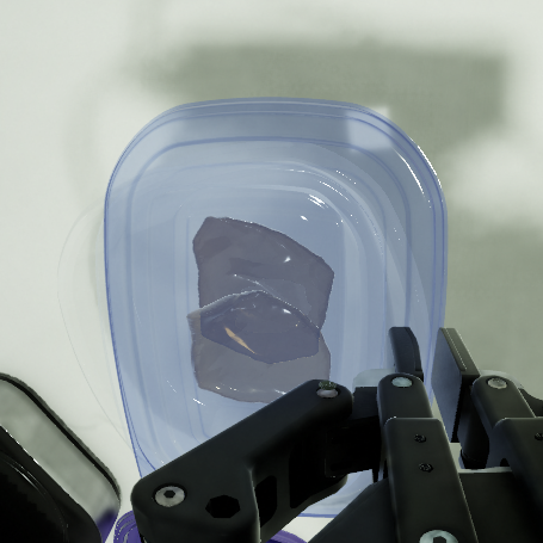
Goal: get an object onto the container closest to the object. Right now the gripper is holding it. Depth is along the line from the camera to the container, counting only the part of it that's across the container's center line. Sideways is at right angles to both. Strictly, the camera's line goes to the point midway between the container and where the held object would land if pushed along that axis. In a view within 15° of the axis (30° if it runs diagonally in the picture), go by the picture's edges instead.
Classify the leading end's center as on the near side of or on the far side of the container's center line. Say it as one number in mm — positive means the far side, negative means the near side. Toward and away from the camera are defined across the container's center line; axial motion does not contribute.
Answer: -23.1
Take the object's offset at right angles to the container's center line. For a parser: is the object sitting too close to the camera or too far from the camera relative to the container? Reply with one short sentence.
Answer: It is too close to the camera.
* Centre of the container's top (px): [234, 364]
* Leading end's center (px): [264, 339]
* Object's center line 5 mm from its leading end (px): [261, 345]
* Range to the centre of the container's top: 20.1 cm
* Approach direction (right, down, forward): [0.01, -0.36, 0.93]
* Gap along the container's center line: 15.6 mm
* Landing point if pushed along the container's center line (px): [270, 321]
